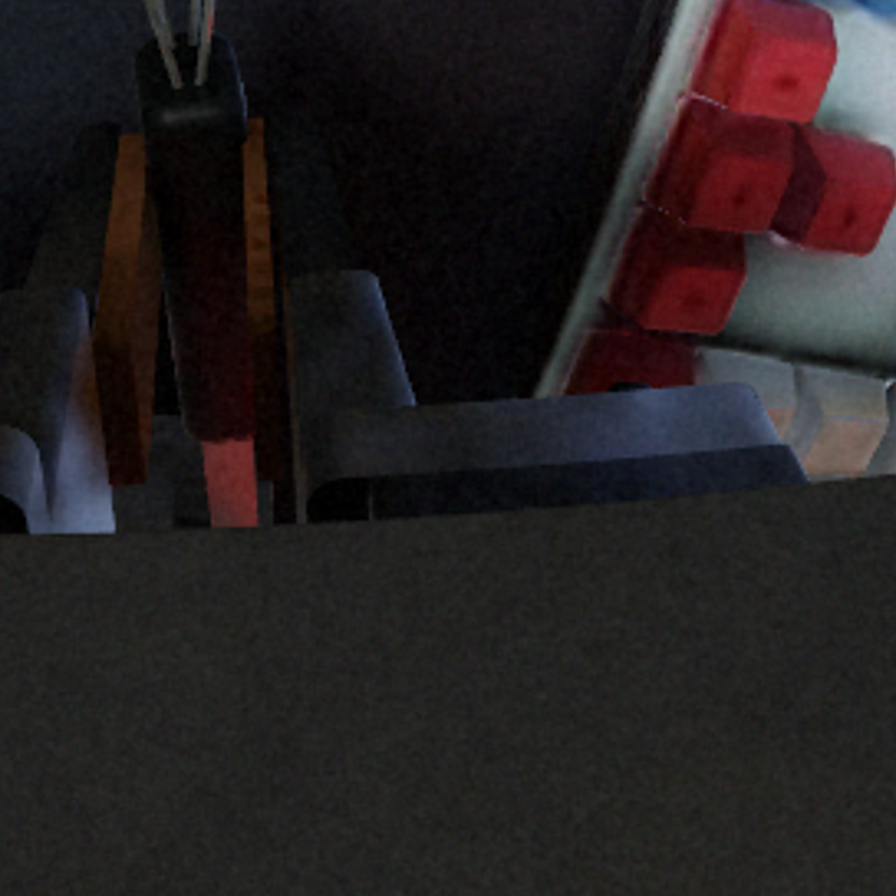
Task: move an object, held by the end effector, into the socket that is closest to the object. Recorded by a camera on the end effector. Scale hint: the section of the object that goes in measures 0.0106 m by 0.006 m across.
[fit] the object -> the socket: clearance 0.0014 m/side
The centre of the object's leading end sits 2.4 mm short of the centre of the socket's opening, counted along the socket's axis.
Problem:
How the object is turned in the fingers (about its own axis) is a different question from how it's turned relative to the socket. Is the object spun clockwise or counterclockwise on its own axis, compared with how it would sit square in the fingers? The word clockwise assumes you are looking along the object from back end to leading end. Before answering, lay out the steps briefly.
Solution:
Across its leading end, its midline runs from [210, 521] to [254, 515]
Square in the fingers, that would run from [210, 519] to [254, 517]
So it's rolled about 6° counterclockwise
So: counterclockwise
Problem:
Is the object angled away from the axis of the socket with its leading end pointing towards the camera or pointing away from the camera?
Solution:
away
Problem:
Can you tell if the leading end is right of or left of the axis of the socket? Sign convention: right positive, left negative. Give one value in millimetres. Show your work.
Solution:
Leading end at [232, 518], socket at [205, 517]
Gap along the axis ≈ 2.4 mm
Pushed straight in, it lands at [229, 528]
Its miss has a component of 26.7 px right
Scale that way ≈ 7.28 px/mm
Offset = 26.7 / 7.28 = 3.7 mm
So: 3.7
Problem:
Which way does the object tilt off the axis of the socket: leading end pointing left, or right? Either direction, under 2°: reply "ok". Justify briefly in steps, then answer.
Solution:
Leading end at [232, 518]
50 mm back along its center line: [208, 282]
If it were straight, that would be at [305, 277]
The difference has a component of 91.6 px left
At about 9.16 px/mm, that's 91.6 / 9.16 = 10.0 mm
Its back end leans asin(10.0 / 50) = 12° that way, so its leading end points right
So: right
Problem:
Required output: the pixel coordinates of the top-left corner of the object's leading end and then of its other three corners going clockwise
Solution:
[206, 489], [249, 483], [259, 549], [215, 555]
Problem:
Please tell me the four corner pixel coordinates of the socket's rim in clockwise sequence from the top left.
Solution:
[172, 475], [235, 479], [238, 561], [173, 557]
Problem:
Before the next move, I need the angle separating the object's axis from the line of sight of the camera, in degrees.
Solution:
31
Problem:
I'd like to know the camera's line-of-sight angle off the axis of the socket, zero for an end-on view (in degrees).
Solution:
33
